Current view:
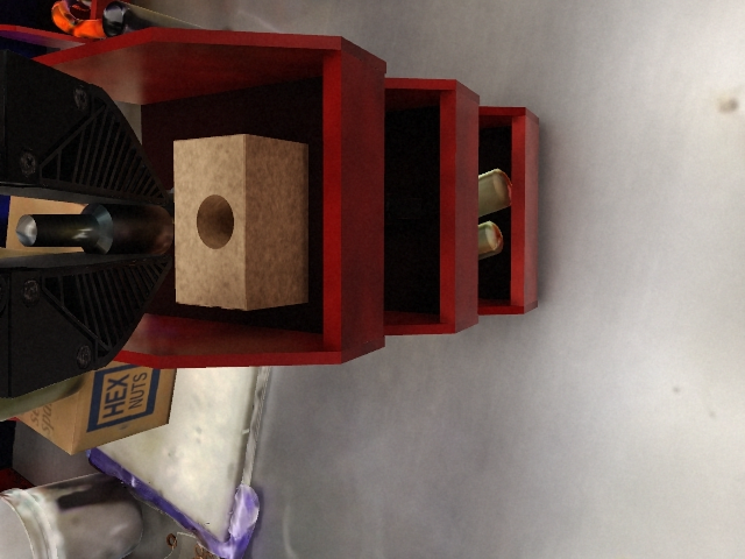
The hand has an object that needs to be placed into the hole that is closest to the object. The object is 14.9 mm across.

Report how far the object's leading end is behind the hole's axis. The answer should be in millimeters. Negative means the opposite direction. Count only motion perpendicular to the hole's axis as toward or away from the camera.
-4.4
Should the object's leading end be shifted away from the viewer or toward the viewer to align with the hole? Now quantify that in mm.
away, 4.4 mm
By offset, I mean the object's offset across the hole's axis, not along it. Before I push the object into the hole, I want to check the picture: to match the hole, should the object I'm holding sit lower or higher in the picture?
higher
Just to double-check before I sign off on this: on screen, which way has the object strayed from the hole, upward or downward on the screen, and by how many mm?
Downward, 2.8 mm
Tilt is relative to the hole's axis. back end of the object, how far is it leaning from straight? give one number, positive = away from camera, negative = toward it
-6°
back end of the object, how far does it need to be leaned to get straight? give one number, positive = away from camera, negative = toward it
+6°
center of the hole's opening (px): (214, 222)
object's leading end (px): (155, 230)
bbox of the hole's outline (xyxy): [196, 194, 233, 249]
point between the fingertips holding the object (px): (124, 228)
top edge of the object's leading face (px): (155, 205)
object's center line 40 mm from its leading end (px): (33, 230)
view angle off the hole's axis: 48°
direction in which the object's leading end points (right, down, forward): [0.49, -0.06, 0.87]
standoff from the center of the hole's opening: 27.4 mm
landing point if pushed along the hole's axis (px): (224, 230)
